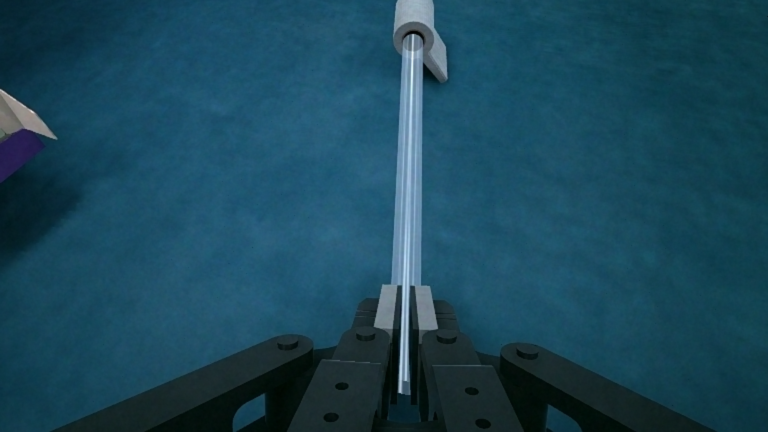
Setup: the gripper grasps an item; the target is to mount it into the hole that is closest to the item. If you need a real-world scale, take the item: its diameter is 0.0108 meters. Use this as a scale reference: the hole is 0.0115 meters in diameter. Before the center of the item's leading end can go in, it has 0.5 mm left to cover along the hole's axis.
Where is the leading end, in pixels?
(412, 43)
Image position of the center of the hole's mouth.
(413, 40)
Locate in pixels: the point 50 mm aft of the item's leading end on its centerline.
(411, 106)
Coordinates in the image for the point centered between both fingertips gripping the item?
(405, 320)
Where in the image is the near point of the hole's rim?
(413, 30)
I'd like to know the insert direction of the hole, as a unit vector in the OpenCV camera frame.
[0.06, -0.78, 0.62]
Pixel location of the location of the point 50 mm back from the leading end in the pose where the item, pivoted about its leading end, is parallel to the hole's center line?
(410, 100)
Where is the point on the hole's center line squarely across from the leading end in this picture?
(413, 41)
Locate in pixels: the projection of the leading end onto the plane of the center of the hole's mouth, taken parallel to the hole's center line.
(412, 42)
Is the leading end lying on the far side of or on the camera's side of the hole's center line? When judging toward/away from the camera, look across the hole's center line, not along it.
Far side
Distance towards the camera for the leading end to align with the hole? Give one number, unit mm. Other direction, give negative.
1.1
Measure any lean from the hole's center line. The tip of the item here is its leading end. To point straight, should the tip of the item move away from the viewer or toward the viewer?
away
